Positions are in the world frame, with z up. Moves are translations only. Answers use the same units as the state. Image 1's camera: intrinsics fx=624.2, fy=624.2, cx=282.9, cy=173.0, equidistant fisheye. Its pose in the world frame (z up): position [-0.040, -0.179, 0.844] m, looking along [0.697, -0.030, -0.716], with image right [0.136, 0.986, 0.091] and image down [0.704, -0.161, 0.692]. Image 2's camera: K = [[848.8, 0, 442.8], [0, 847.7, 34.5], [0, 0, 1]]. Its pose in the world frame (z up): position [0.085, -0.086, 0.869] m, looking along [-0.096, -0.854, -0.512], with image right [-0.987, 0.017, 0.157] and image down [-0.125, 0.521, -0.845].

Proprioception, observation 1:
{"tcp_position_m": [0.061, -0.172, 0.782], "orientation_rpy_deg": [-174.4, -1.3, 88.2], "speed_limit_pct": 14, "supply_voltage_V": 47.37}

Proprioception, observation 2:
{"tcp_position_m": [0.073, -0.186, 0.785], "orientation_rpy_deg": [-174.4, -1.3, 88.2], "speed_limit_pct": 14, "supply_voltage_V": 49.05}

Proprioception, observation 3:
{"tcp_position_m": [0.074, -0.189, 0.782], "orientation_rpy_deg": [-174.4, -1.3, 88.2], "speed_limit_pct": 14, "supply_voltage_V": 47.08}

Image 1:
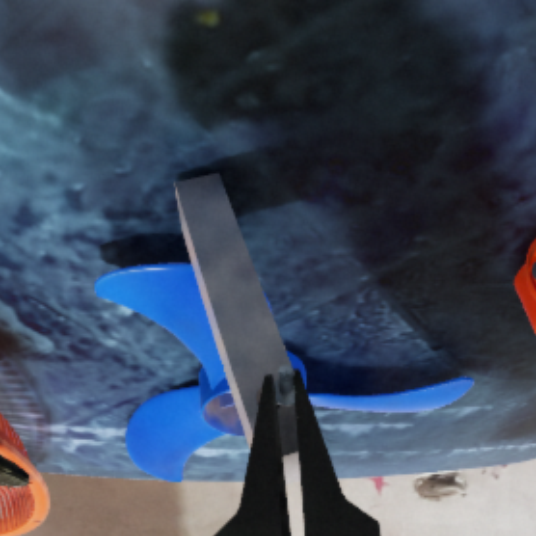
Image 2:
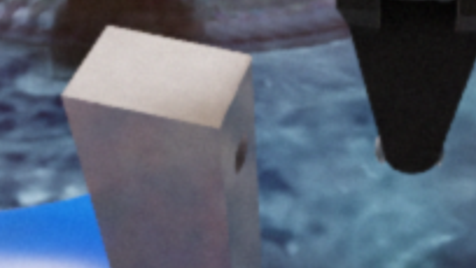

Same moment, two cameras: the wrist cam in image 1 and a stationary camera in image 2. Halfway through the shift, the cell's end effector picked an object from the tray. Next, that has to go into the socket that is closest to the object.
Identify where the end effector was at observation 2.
[0.073, -0.186, 0.785]

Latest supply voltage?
47.08 V

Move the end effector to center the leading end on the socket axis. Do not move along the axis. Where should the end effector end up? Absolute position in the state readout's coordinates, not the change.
[0.074, -0.192, 0.772]
